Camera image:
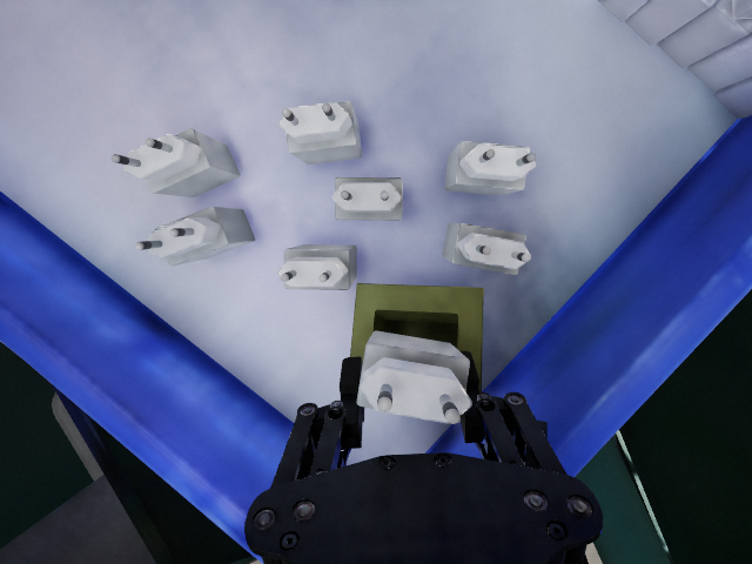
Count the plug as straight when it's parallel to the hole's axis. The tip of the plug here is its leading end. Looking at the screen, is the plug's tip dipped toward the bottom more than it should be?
No

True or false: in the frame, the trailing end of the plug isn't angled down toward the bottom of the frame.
False

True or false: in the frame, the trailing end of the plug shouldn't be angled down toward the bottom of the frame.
True

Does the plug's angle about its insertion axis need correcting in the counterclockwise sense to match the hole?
Yes.

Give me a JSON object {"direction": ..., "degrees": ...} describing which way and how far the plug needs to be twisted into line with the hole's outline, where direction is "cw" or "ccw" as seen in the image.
{"direction": "ccw", "degrees": 6}

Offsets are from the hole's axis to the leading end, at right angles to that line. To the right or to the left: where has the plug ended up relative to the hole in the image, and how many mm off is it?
To the left, 2 mm

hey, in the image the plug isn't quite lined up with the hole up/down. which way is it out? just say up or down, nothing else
down

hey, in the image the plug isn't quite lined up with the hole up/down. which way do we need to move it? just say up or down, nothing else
up

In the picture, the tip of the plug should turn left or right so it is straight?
right

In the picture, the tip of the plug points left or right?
left
